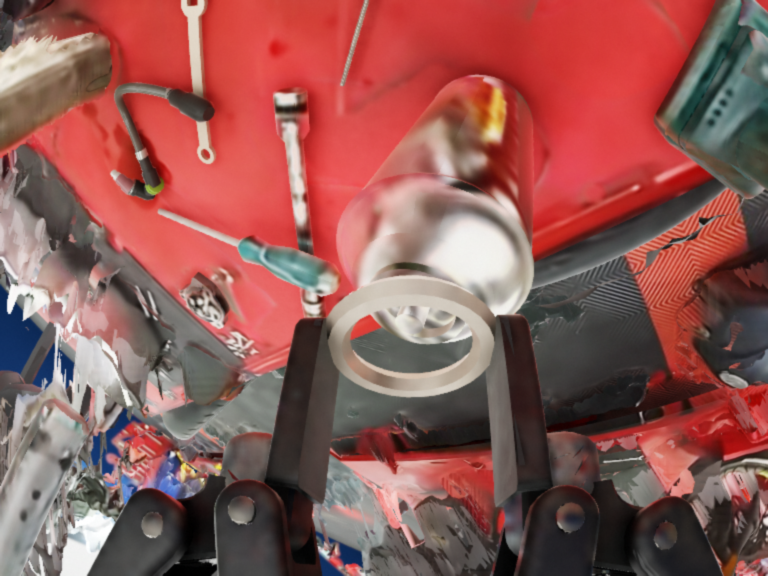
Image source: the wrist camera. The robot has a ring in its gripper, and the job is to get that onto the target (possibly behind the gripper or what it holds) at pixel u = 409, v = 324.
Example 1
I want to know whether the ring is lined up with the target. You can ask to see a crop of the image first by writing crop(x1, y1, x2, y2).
crop(300, 170, 540, 410)
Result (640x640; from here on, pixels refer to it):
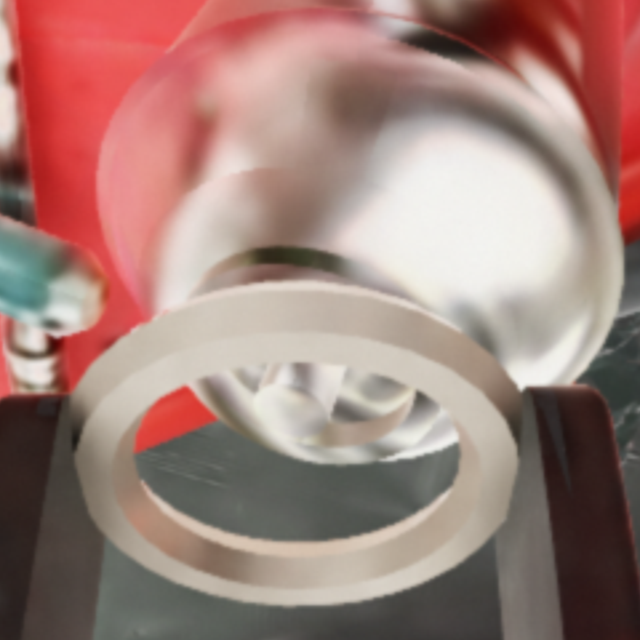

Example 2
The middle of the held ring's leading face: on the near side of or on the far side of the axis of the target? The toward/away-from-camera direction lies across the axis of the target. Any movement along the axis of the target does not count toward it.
near side

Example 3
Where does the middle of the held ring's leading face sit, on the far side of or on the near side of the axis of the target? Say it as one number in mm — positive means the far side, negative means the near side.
-10.3

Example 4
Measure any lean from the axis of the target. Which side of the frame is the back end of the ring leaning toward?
Right

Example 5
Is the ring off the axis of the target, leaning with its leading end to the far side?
yes

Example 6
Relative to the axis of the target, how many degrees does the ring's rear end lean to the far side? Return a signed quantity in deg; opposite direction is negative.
-3.7
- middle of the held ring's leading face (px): (297, 442)
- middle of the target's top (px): (290, 411)
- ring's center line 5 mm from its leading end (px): (296, 486)
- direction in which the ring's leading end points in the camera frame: [0.06, -0.68, 0.73]
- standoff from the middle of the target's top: 11.5 mm
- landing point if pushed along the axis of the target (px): (329, 353)
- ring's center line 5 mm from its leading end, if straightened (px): (281, 485)
